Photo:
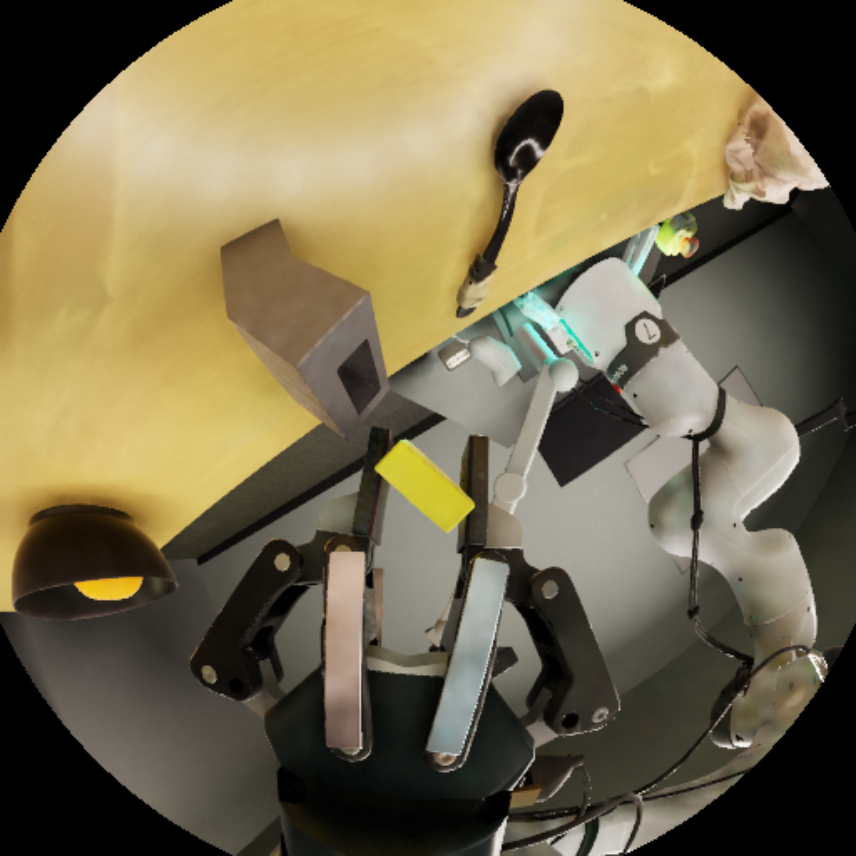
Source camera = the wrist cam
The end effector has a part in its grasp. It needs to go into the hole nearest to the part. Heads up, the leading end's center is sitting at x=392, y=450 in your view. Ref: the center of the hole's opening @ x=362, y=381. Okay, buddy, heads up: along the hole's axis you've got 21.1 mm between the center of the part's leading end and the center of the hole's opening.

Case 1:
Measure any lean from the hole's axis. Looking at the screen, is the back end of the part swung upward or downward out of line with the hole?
downward

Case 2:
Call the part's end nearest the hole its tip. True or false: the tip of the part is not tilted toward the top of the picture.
False

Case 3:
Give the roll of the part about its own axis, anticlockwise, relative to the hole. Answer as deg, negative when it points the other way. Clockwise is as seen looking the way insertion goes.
14

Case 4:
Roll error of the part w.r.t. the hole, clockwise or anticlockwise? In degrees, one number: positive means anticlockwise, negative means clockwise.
14

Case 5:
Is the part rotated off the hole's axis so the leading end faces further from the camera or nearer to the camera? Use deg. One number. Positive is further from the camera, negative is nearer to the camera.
-8
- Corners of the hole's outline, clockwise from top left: x=367, y=336, x=381, y=388, x=358, y=416, x=336, y=370
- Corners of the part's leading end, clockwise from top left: x=399, y=435, x=408, y=439, x=387, y=461, x=371, y=466
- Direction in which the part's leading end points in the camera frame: [-0.73, -0.68, 0.05]
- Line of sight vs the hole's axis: 65°
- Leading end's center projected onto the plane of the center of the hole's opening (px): x=344, y=416
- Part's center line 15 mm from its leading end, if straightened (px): x=430, y=477
